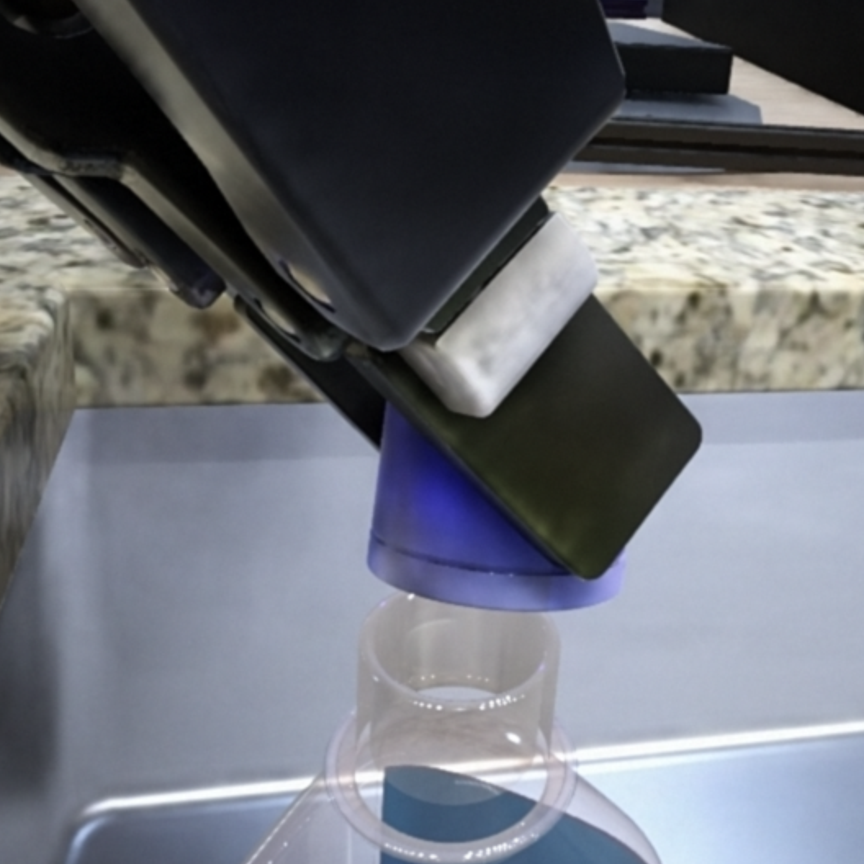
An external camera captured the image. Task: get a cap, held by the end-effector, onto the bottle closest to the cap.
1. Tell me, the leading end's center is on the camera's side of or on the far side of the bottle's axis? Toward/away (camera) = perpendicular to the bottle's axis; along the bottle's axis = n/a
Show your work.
Leading end at (495,572), bottle at (460,638)
Gap along the axis ≈ 11.5 mm
Pushed straight on, it lands at (489,650)
Its miss has a component of 10.4 px towards the camera
Scale that way ≈ 5.3 px/mm
Offset = 10.4 / 5.3 = 2.0 mm
Answer: camera's side
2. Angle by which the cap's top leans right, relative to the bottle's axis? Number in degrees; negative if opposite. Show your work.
Leading end at (495,572)
10 mm back along its center line: (504,490)
If it were straight, that would be at (500,500)
The difference has a component of 3.0 px right
At about 8.45 px/mm, that's 3.0 / 8.45 = 0.4 mm
Its top leans asin(0.4 / 10) = 2° that way, so its leading end points left
Answer: 2
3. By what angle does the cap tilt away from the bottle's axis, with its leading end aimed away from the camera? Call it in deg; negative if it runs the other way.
-20
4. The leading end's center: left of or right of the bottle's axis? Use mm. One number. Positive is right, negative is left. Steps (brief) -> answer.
Leading end at (495,572), bottle at (460,638)
Gap along the axis ≈ 11.5 mm
Pushed straight on, it lands at (489,650)
Its miss has a component of 29.7 px right
Scale that way ≈ 8.05 px/mm
Offset = 29.7 / 8.05 = 3.7 mm
Answer: 3.7
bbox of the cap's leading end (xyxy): [366, 539, 622, 613]
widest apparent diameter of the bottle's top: 202 px
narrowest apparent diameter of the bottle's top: 132 px
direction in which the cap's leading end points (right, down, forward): [-0.11, 0.99, 0.01]
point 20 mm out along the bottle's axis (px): (469,501)
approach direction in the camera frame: [-0.09, 0.93, 0.36]
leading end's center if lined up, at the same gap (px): (465,561)
